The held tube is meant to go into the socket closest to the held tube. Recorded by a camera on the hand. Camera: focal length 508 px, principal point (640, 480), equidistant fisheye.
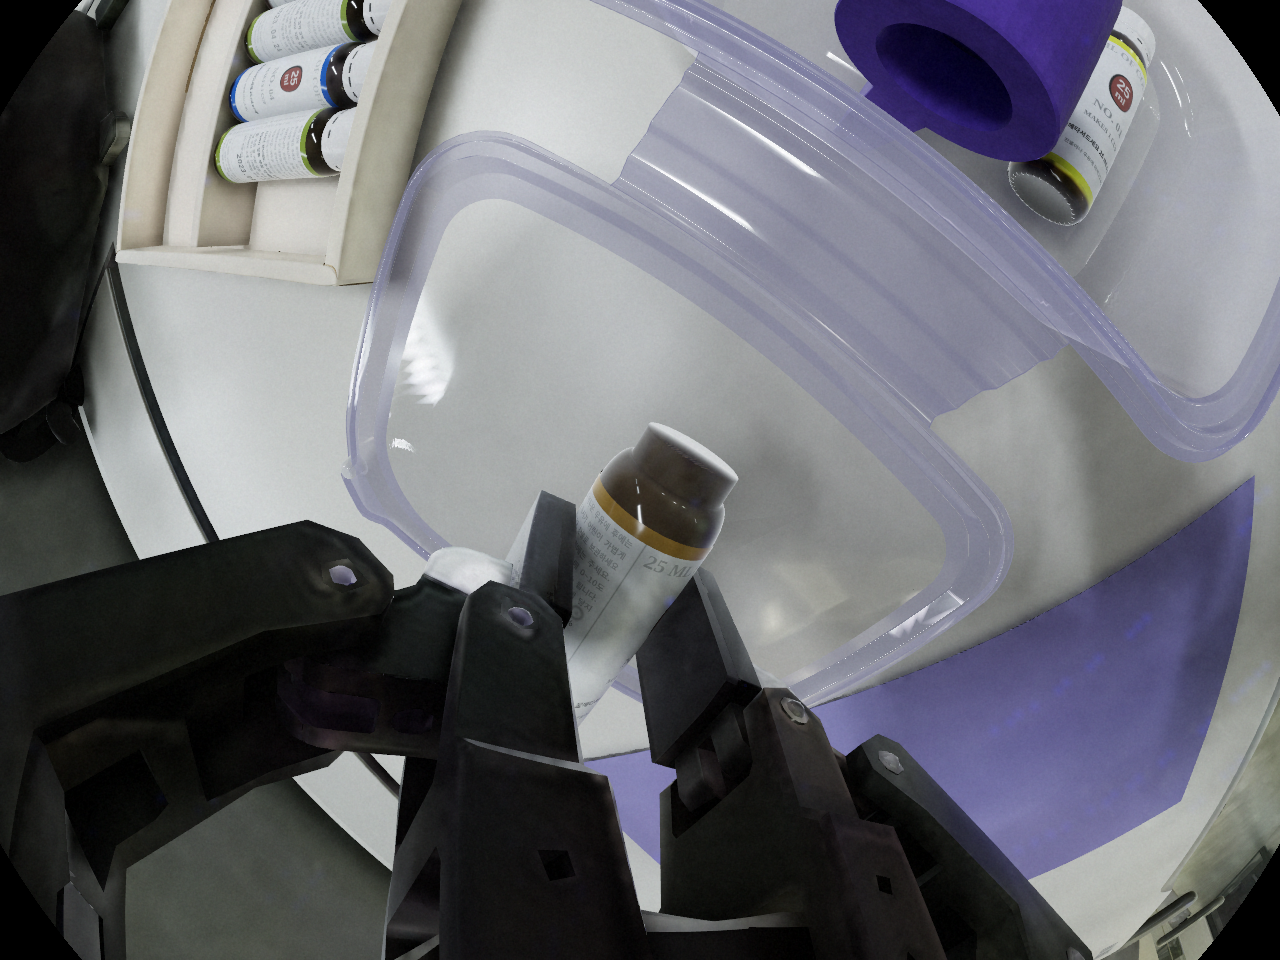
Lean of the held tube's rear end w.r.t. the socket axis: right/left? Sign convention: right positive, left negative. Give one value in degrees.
+3

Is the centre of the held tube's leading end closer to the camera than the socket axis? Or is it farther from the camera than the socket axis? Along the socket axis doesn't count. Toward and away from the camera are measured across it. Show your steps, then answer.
Leading end at (693, 451), socket at (943, 79)
Gap along the axis ≈ 77.3 mm
Pushed straight in, it lands at (939, 88)
Its miss has a component of 9.2 px farther from the camera
Scale that way ≈ 2.85 px/mm
Offset = 9.2 / 2.85 = 3.2 mm
So: farther

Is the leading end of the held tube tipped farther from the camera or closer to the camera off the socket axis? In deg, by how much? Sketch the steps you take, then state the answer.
If it were straight, the held tube would be seen about 108° from end-on
It's seen about 101° from end-on
Its rear end leans 108 - 101 = 7° closer to the camera, so its leading end points farther from the camera
So: farther, 7°

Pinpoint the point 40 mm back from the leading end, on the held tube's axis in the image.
(585, 619)

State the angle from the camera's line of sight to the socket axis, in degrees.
57°

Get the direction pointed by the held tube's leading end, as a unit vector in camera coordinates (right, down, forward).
[0.50, -0.81, -0.30]

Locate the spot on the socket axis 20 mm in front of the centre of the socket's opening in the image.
(887, 163)

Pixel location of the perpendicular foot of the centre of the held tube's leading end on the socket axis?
(688, 454)

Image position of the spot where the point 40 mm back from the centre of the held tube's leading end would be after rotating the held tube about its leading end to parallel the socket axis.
(585, 603)
